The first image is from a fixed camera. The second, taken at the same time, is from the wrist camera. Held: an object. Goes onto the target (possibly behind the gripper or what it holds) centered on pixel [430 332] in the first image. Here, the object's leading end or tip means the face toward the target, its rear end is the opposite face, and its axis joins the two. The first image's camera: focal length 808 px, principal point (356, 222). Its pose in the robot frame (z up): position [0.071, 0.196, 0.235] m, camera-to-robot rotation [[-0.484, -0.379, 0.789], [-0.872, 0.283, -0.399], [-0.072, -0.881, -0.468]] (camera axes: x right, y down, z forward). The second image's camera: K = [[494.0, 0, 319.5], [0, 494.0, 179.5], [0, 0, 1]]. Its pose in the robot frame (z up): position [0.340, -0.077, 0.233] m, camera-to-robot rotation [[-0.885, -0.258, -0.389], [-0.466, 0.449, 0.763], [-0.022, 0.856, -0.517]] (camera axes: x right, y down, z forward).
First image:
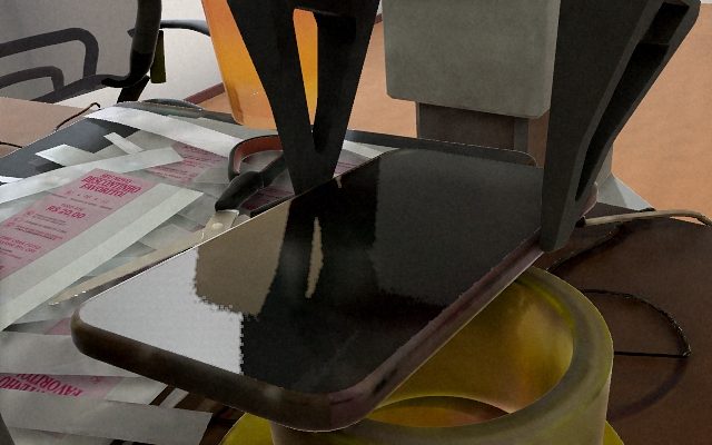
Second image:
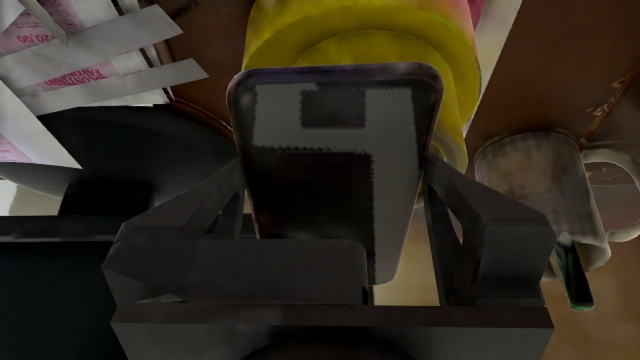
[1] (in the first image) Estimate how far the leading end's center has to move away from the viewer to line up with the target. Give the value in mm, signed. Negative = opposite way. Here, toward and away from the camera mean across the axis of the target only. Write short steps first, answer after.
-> The first image: leading end at (382, 258), target at (430, 332)
The second image: leading end at (333, 196), target at (368, 174)
Let g be the gap along the axis, d the offset away from the first image's camera, and s the offset to the right in the first image
s ≈ -12.3 mm
In the first image it looks 20.8 mm out along the axis: 0.81 g + 0.59 d + 0.02 s = 20.8
In the second image it looks 10.3 mm out along the axis: 0.85 g - 0.47 d - 0.23 s = 10.3
Solving: g = 16.2 mm, d = 13.4 mm
=> -13.4

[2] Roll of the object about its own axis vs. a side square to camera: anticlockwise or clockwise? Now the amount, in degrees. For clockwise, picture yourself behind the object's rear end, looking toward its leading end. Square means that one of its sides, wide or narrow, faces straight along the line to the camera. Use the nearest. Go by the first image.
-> Clockwise, 30 deg

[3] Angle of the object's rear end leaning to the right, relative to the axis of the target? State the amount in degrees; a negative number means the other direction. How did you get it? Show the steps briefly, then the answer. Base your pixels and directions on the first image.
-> Leading end at (382, 258)
10 mm back along its center line: (382, 225)
If it were straight, that would be at (380, 227)
The difference has a component of 2.5 px to the right
At about 3.64 px/mm, that's 2.5 / 3.64 = 0.7 mm
Its rear end leans asin(0.7 / 10) = 4° that way, so its leading end points to the left
=> 4

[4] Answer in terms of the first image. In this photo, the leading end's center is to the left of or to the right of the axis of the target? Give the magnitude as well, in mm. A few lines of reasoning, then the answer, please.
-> Leading end at (382, 258), target at (430, 332)
Gap along the axis ≈ 16.2 mm
Pushed straight on, it lands at (385, 307)
Its miss has a component of 44.0 px to the left
Scale that way ≈ 3.56 px/mm
Offset = 44.0 / 3.56 = 12.4 mm
=> Left, 12.4 mm

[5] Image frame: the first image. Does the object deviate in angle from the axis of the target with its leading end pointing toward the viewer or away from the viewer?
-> Toward

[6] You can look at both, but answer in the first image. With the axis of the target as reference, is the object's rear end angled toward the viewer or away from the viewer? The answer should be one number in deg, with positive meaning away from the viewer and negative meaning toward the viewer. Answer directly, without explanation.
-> 6

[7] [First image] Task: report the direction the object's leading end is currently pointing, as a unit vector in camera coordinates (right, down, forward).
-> [0.00, 0.93, 0.37]

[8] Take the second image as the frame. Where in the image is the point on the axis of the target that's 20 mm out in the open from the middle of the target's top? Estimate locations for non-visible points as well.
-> (369, 209)

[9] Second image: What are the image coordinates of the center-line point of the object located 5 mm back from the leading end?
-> (333, 205)

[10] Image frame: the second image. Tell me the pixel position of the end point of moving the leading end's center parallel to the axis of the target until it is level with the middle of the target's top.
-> (333, 167)
